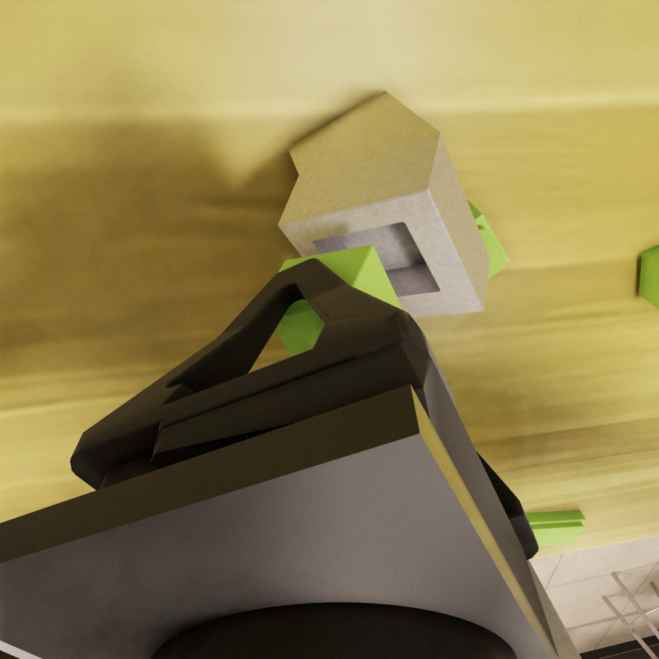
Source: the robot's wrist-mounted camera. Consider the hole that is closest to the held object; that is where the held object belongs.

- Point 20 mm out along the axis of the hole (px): (364, 313)

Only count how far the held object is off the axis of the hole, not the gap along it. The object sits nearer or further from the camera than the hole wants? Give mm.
Nearer, 2.6 mm.
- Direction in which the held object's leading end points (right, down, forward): [0.34, -0.70, 0.63]

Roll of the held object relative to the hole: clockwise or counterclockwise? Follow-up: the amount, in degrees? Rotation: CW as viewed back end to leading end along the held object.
0°

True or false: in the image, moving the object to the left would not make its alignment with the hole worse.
False
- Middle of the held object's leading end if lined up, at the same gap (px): (367, 302)

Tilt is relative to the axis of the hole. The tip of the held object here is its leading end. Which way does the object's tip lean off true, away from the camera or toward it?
Away
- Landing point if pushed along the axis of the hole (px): (358, 256)
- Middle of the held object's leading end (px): (347, 291)
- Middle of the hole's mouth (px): (377, 266)

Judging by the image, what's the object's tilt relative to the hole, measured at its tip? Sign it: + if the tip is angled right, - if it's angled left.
6°

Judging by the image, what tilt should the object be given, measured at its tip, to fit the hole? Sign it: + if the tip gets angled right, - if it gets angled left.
-6°
